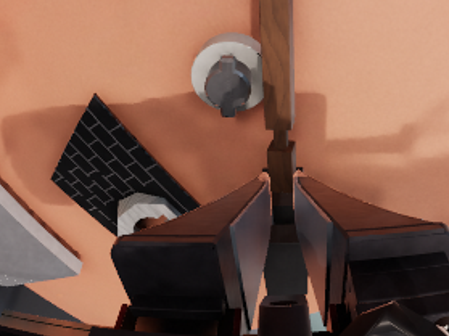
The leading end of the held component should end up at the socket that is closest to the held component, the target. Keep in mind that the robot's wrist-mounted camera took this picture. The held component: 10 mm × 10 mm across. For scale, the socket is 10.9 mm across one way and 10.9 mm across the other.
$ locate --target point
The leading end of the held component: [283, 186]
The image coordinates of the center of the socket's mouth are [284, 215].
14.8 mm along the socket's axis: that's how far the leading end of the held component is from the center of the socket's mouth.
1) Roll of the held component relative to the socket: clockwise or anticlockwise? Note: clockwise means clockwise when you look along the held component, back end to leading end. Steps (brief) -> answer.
Across its leading end, its midline runs from [271, 185] to [294, 187]
Matched to the socket, that would run from [271, 186] to [294, 185]
So it's rolled about 10° clockwise
Answer: Clockwise

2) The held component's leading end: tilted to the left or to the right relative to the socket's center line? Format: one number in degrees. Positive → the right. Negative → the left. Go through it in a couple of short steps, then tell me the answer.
Leading end at [283, 186]
50 mm back along its center line: [278, 72]
If it were straight, that would be at [277, 82]
The difference has a component of 1.3 px to the right
At about 2.84 px/mm, that's 1.3 / 2.84 = 0.5 mm
Its back end leans asin(0.5 / 50) = 1° that way, so its leading end points to the left
Answer: -1

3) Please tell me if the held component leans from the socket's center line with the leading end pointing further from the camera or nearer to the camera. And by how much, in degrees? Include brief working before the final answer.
If it were straight, the held component would be seen about 45° from end-on
It's seen about 55° from end-on
Its back end leans 55 - 45 = 10° further from the camera, so its leading end points nearer to the camera
Answer: Nearer, 10°

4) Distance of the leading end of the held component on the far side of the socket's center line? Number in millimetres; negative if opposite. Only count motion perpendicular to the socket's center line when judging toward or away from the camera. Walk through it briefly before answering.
Leading end at [283, 186], socket at [284, 215]
Gap along the axis ≈ 14.8 mm
Pushed straight in, it lands at [284, 209]
Its miss has a component of 5.6 px further from the camera
Scale that way ≈ 1.68 px/mm
Offset = 5.6 / 1.68 = 3.3 mm
Answer: 3.3

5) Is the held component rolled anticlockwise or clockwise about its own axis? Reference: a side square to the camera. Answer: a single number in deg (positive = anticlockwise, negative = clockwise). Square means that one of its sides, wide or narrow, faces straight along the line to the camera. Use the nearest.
-12

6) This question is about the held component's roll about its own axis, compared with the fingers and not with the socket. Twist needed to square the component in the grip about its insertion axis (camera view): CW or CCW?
CCW

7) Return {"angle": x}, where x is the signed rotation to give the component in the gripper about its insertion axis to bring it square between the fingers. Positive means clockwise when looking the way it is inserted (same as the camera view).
{"angle": -11}
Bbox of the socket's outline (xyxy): [272, 205, 297, 224]
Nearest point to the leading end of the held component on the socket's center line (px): [283, 191]
